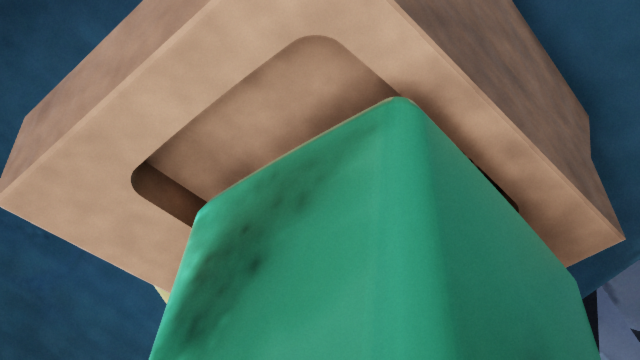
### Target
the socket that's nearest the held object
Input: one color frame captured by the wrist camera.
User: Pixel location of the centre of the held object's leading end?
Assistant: [391, 236]
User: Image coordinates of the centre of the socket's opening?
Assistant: [331, 199]
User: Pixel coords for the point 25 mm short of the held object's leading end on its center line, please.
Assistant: [392, 329]
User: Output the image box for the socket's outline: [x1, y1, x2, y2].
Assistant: [114, 18, 532, 316]
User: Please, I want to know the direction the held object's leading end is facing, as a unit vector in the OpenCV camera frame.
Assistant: [0.06, -0.72, 0.69]
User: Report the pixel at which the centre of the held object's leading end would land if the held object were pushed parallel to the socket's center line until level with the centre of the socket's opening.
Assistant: [388, 215]
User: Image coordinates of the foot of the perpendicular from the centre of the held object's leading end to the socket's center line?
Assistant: [333, 220]
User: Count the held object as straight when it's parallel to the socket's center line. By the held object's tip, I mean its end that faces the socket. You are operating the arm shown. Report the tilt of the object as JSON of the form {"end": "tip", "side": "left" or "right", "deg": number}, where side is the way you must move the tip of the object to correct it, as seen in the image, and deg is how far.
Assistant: {"end": "tip", "side": "left", "deg": 5}
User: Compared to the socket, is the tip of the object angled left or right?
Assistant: Right.
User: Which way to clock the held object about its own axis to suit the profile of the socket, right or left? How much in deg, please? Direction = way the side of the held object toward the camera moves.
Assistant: left, 3°
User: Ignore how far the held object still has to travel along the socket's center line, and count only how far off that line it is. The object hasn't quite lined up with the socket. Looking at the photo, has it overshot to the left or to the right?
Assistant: It has overshot to the right.
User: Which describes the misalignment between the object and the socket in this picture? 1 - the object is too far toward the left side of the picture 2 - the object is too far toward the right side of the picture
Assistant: 2
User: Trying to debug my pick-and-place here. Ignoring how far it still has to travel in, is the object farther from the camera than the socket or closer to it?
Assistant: Farther
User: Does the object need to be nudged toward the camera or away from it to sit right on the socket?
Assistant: Toward it
